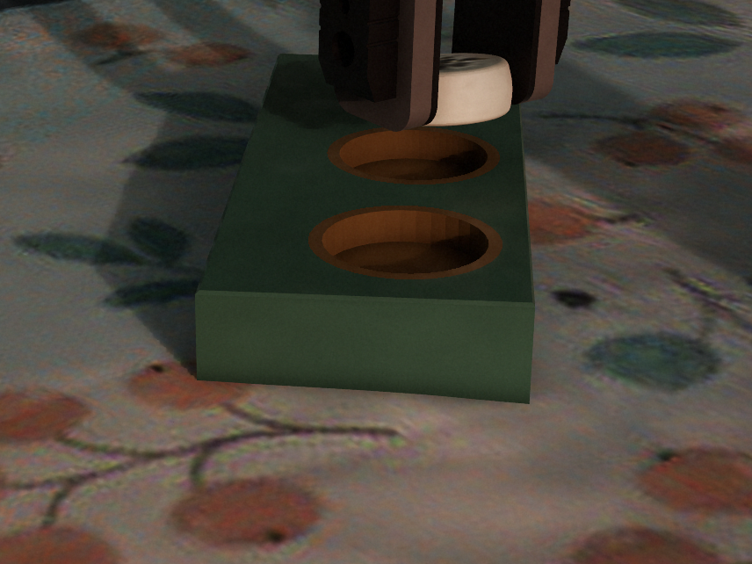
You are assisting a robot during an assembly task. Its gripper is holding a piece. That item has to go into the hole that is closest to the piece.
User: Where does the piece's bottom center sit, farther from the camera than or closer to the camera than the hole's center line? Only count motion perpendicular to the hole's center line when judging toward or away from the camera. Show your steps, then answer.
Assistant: Bottom at (448, 115), hole at (413, 154)
Gap along the axis ≈ 9.3 mm
Pushed straight in, it lands at (446, 160)
Its miss has a component of 5.8 px closer to the camera
Scale that way ≈ 1.74 px/mm
Offset = 5.8 / 1.74 = 3.3 mm
Answer: Closer
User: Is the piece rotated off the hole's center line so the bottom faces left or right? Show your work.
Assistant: Bottom at (448, 115)
10 mm back along its center line: (445, 62)
If it were straight, that would be at (449, 64)
The difference has a component of 4.6 px left
At about 5.29 px/mm, that's 4.6 / 5.29 = 0.9 mm
Its upper end leans asin(0.9 / 10) = 5° that way, so its bottom points right
Answer: Right
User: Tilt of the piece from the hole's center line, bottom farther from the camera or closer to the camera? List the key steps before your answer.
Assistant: Bottom at (448, 115)
10 mm back along its center line: (445, 62)
If it were straight, that would be at (449, 64)
The difference has a component of 2.0 px farther from the camera
At about 1.54 px/mm, that's 2.0 / 1.54 = 1.3 mm
Its upper end leans asin(1.3 / 10) = 7° that way, so its bottom points closer to the camera
Answer: Closer
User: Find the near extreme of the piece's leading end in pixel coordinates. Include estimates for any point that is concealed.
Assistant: (447, 127)
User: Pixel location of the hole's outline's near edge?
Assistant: (412, 179)
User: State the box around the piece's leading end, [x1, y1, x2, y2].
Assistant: [385, 103, 510, 127]
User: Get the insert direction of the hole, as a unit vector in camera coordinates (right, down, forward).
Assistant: [-0.03, 0.92, 0.40]
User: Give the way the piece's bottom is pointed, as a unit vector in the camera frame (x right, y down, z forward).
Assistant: [0.06, 0.96, 0.28]
